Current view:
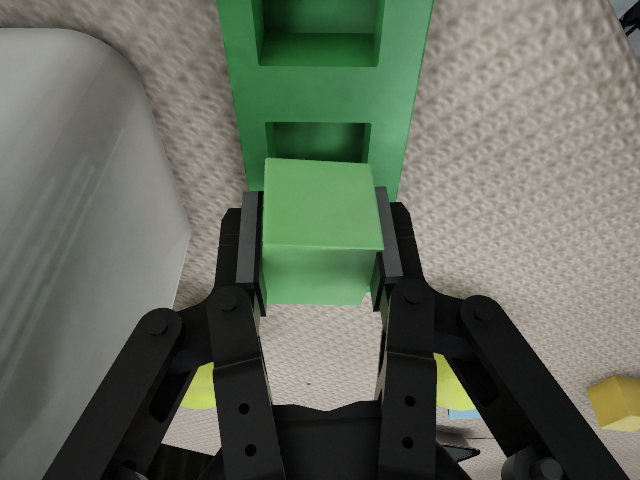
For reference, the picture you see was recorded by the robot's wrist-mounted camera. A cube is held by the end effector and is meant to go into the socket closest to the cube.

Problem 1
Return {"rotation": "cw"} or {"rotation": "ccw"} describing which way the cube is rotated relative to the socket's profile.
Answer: {"rotation": "cw"}
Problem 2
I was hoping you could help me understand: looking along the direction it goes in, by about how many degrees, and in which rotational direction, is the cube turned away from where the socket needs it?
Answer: 7° clockwise
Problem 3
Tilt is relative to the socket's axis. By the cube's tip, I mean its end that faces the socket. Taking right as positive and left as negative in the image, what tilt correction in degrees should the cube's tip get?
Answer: 4°
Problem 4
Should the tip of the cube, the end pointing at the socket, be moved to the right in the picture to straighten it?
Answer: Yes
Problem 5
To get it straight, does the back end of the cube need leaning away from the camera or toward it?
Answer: Toward the camera
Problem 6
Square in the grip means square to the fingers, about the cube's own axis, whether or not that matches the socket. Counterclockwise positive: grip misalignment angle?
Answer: -7°
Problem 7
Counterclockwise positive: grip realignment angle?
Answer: +7°
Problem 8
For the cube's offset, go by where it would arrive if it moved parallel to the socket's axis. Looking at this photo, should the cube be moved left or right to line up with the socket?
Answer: It should be moved right.
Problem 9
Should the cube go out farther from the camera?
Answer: No
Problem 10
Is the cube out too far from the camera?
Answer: Yes
